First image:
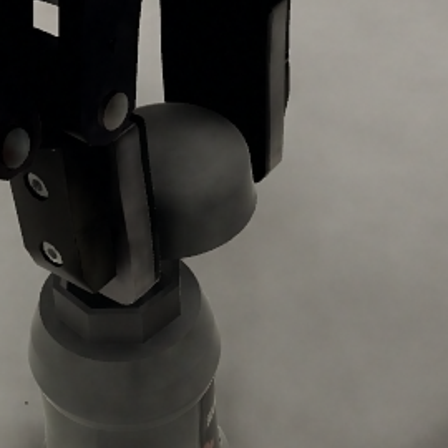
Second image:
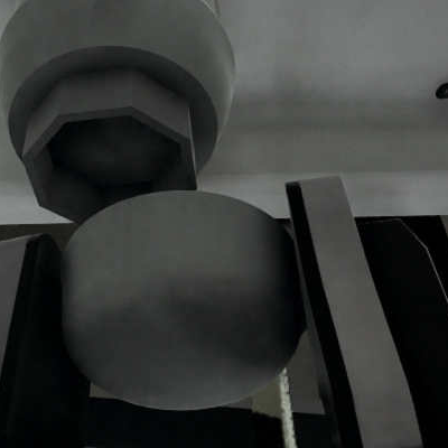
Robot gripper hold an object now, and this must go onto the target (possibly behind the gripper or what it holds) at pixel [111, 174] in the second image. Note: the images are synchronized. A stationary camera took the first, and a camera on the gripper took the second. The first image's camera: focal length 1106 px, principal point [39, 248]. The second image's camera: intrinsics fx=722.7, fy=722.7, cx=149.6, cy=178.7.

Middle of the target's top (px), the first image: [116, 267]
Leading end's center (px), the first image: [167, 198]
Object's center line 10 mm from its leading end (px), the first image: [163, 154]
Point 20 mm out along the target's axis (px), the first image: [109, 187]
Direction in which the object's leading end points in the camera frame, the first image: [0.14, 0.72, 0.68]
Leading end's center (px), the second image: [179, 277]
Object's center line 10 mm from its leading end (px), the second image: [181, 342]
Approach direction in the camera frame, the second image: [0.00, -0.70, 0.71]
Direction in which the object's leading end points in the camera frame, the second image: [0.01, -0.67, 0.74]
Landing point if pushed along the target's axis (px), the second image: [176, 194]
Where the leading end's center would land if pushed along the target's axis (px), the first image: [169, 257]
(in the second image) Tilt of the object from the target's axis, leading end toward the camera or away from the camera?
Away
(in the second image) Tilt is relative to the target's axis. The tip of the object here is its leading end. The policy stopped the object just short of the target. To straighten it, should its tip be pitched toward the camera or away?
Its tip should be pitched toward the camera.
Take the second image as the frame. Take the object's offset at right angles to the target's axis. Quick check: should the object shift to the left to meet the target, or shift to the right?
It should shift to the left.
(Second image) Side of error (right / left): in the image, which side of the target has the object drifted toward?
Right
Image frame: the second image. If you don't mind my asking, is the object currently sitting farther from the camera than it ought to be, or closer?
farther
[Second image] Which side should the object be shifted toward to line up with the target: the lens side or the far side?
the lens side
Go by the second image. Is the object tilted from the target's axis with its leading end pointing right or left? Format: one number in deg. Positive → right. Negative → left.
1
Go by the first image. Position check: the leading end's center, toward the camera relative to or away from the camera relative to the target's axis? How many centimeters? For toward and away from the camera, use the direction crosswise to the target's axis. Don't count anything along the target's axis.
Away, 0.2 cm
